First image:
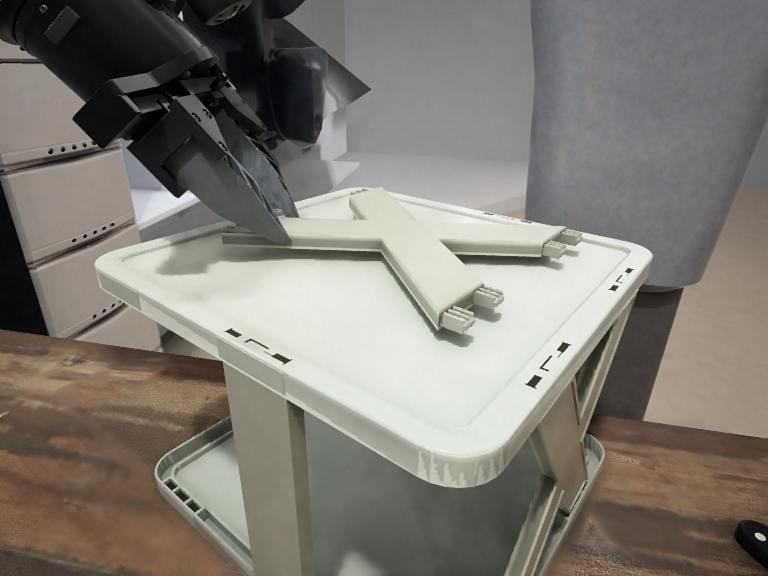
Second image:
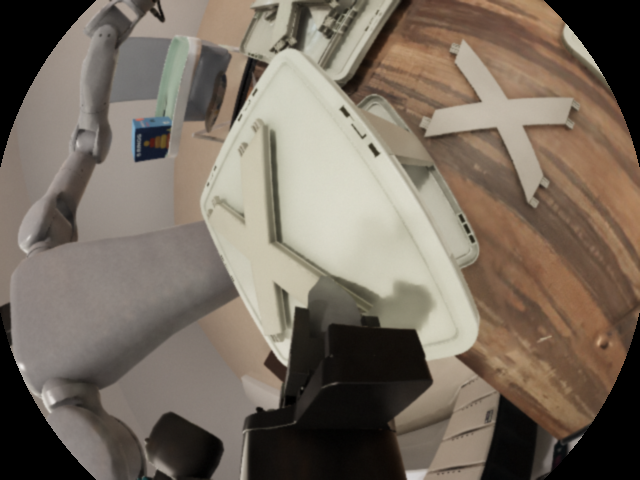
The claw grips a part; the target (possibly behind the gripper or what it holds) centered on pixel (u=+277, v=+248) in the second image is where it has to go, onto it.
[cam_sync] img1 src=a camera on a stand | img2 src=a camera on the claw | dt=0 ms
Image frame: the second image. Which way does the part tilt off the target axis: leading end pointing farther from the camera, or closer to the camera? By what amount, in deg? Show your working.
Leading end at x=266, y=250
10 mm back along its center line: x=257, y=253
If it were straight, that would be at x=257, y=253
The difference has a component of 0.0 px farther from the camera
At about 0.6 px/mm, that's 0.0 / 0.6 = 0.0 mm
Its tail end leans asin(0.0 / 10) = 0° that way
Final answer: 0 degrees

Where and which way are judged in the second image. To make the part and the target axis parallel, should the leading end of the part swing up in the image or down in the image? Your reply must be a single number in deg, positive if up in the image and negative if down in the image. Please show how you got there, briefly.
Leading end at x=266, y=250
10 mm back along its center line: x=257, y=253
If it were straight, that would be at x=257, y=253
The difference has a component of 0.1 px up in the image
At about 1.16 px/mm, that's 0.1 / 1.16 = 0.1 mm
Its tail end leans asin(0.1 / 10) = 1° that way, so its leading end points down in the image
Final answer: 1

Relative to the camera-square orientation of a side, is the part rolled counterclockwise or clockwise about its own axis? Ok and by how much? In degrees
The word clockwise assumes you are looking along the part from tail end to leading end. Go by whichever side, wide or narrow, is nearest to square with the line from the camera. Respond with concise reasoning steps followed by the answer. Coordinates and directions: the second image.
Across its leading end, its midline runs from x=230, y=174 to x=313, y=334
Square to the camera, that would run from x=237, y=164 to x=300, y=334
So it's rolled about 12° counterclockwise
Final answer: counterclockwise, 12 degrees

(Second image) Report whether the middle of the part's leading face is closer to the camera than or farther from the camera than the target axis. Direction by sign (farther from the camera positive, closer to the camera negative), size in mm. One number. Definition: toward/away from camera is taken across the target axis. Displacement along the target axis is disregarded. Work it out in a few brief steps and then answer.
The second image: leading end at x=266, y=250, target at x=277, y=248
The first image: leading end at x=400, y=242, target at x=386, y=252
Let g be the gap along the axis, d the offset away from the second image's camera, and s the offset downward in the second image
s ≈ -1.8 mm
In the second image it looks 9.7 mm out along the axis: 0.8 g + 0.6 d = 9.7
In the first image it looks 8.6 mm across the axis (right is positive): 0.76 d - 0.65 s = 8.6
Solving: g = 4.8 mm, d = 9.8 mm
Final answer: 9.8
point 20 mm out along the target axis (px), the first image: x=387, y=221
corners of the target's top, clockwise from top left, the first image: x=80, y=258, x=358, y=184, x=660, y=247, x=479, y=476
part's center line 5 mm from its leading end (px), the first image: x=400, y=235
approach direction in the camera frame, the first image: [-0.02, 0.90, 0.43]
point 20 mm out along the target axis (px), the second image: x=259, y=255
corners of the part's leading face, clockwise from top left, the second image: x=264, y=117, x=380, y=319, x=274, y=340, x=210, y=213
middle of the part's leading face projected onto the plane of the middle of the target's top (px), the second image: x=270, y=248
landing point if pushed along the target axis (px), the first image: x=400, y=250
